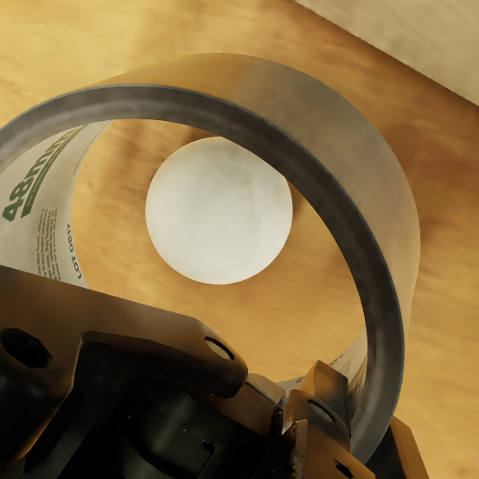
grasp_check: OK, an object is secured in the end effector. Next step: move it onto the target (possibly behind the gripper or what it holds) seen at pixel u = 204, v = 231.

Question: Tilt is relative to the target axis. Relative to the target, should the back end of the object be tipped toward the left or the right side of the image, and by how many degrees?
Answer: Toward the right side, 6 degrees
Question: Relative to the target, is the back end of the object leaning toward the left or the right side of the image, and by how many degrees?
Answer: Toward the left side, 6 degrees
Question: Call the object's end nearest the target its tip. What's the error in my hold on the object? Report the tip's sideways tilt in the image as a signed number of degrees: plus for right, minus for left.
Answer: 6°
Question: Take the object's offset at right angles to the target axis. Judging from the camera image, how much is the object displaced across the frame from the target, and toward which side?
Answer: 6.4 mm toward the right
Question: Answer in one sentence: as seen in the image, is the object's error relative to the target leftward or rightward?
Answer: Its error is rightward.
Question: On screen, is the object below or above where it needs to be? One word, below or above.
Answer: above
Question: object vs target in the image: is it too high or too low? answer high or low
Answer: high
